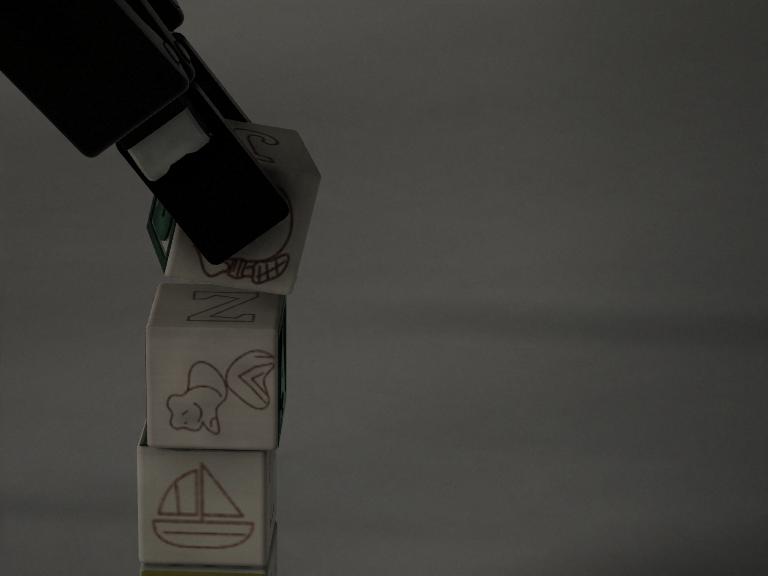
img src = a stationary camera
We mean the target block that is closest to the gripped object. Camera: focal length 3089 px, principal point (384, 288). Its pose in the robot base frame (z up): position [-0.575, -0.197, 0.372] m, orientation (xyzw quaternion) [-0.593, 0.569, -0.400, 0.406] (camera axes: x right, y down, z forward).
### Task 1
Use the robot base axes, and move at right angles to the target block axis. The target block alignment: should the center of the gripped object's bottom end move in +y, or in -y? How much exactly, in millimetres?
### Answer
0.3 mm +y
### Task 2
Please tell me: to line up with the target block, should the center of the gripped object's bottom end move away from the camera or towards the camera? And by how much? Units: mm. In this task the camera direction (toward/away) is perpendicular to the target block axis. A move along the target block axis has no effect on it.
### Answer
0.4 mm away
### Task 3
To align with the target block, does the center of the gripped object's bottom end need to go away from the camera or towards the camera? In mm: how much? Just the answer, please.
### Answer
0.4 mm away
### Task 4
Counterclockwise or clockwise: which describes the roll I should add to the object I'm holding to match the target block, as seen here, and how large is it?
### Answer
Clockwise, 14°.
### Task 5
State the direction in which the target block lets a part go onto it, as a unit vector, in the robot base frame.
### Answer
[0.00, 0.00, -1.00]
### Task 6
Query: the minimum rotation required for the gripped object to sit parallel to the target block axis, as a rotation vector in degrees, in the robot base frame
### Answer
[-13, -1, 0]
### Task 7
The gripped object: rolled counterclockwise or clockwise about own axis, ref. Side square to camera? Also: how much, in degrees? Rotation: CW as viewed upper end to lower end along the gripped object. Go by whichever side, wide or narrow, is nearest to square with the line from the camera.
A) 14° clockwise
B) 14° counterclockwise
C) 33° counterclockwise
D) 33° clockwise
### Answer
B
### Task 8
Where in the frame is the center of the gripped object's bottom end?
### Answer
(217, 263)
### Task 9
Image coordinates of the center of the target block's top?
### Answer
(216, 305)
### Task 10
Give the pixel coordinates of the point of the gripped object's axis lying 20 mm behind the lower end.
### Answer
(237, 182)
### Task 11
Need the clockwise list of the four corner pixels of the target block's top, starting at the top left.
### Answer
(157, 280), (287, 283), (278, 330), (143, 327)
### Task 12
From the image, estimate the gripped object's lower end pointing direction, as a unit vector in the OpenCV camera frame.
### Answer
[-0.24, 0.91, 0.33]
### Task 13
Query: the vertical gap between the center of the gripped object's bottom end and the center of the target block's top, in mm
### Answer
10.5
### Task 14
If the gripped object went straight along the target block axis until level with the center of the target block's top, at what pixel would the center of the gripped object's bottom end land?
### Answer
(218, 305)
